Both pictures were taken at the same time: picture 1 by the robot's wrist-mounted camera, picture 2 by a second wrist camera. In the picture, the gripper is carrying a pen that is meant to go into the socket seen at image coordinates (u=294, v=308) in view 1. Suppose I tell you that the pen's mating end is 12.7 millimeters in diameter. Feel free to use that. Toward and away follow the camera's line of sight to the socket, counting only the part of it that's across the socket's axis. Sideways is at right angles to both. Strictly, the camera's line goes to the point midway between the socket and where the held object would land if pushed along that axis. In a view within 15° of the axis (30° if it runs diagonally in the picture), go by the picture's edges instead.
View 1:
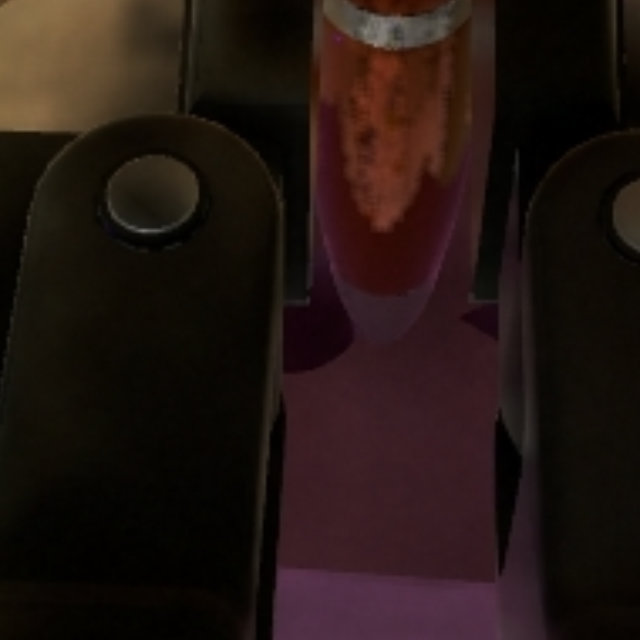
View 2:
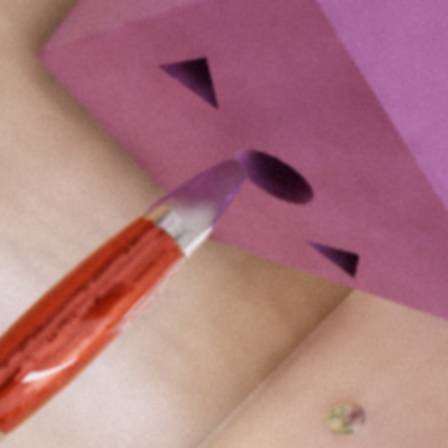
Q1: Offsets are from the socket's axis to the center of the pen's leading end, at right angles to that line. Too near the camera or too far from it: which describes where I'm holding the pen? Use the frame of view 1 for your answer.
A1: Too near the camera.

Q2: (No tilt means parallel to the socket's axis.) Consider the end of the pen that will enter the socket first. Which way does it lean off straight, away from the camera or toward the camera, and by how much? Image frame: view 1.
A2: Away from the camera, 2°

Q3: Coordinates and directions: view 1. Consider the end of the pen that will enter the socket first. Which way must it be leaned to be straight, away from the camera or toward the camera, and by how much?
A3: Toward the camera, 2°

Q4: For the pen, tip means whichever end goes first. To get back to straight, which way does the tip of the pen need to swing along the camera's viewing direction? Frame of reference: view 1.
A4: Toward the camera

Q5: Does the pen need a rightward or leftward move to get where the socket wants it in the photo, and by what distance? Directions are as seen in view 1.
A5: Leftward, 7.7 mm

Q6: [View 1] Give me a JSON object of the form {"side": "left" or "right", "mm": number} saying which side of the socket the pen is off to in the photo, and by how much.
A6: {"side": "right", "mm": 7.7}

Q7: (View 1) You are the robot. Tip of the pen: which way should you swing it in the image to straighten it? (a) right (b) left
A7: a

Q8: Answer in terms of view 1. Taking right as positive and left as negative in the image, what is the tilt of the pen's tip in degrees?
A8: -6°

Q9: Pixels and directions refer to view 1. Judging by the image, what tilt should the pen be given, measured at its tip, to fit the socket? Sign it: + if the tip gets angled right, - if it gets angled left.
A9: 6°
